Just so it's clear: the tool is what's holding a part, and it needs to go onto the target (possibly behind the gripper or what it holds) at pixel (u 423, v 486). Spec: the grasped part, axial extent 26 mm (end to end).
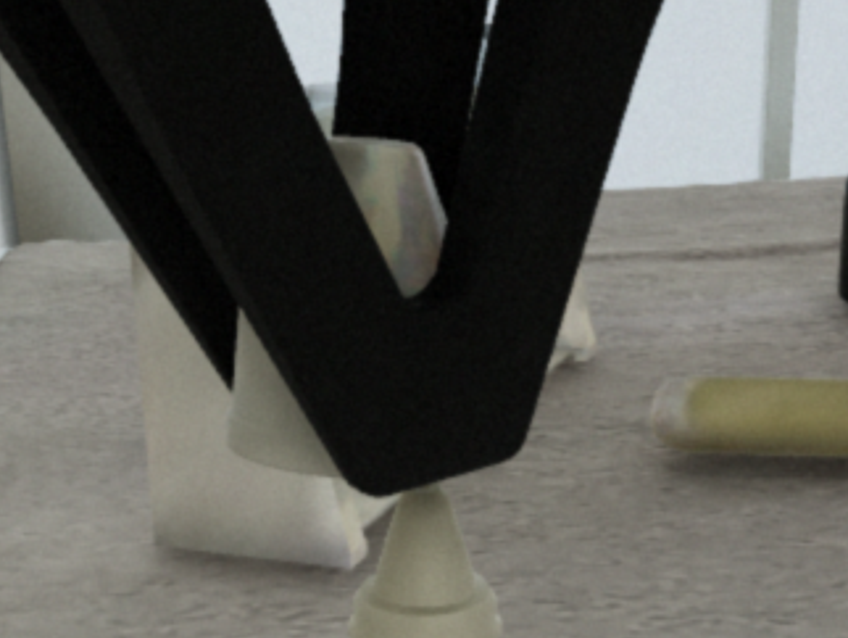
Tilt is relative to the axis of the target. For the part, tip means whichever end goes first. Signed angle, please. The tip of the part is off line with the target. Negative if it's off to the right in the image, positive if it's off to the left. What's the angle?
7.4°
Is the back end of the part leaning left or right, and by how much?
Right, 7.4°
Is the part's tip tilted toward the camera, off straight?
Yes.
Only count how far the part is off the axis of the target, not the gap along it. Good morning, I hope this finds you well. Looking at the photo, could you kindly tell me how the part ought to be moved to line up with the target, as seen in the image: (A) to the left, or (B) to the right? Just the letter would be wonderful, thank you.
B
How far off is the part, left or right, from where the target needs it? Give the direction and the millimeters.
7.3 mm left
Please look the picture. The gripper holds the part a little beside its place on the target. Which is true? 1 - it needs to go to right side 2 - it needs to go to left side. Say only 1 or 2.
1
